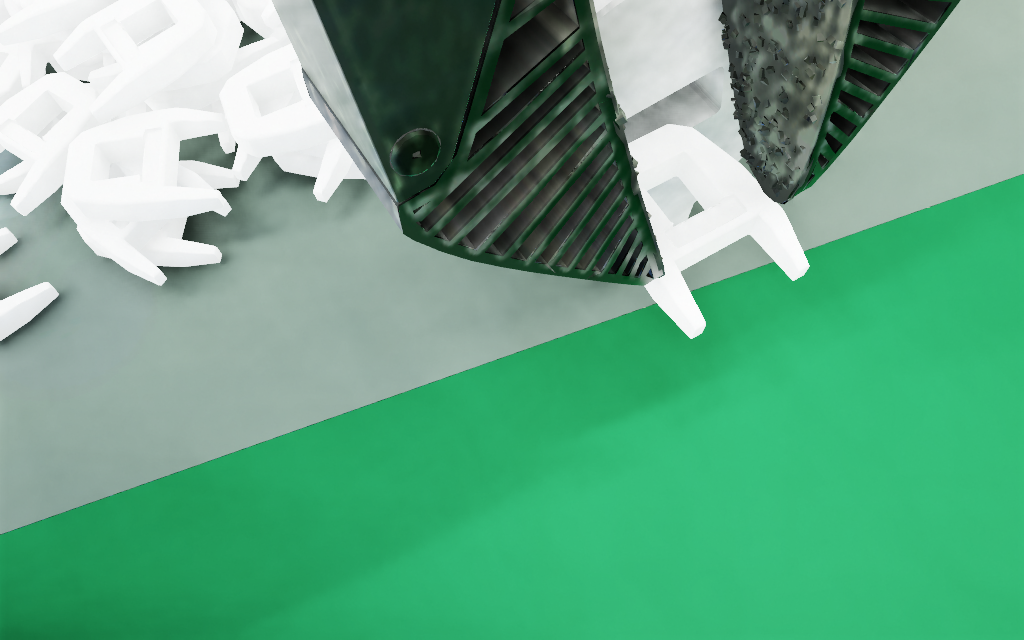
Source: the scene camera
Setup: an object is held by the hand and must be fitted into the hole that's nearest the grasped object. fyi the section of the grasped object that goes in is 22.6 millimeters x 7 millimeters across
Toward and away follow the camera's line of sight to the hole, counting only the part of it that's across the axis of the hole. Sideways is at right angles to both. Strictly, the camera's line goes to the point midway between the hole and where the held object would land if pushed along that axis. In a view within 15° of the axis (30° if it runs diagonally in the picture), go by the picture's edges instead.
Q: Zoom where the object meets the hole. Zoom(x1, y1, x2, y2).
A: zoom(420, 0, 810, 390)
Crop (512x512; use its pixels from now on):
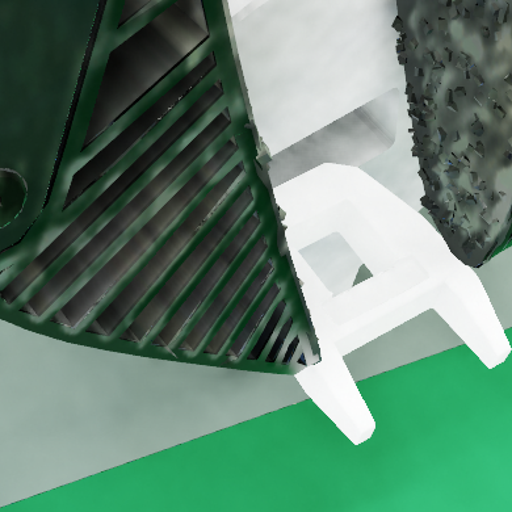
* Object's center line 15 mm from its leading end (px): [357, 290]
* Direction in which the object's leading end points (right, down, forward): [-0.52, -0.78, 0.35]
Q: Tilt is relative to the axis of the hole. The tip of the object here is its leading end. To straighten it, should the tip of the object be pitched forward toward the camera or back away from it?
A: The tip should be pitched back away from the camera.
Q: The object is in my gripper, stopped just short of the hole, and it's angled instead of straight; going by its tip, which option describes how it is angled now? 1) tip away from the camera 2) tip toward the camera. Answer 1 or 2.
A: 2
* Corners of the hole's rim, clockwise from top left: [207, 191], [400, 83], [394, 145], [213, 248]
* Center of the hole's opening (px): [305, 167]
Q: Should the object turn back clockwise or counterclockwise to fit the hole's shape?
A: counterclockwise
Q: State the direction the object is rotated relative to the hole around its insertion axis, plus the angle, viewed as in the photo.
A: clockwise, 7°
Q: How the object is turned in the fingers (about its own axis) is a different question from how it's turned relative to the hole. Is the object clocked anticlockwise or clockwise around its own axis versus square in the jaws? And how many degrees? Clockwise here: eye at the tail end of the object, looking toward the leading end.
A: 8° clockwise
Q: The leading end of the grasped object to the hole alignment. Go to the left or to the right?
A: Right
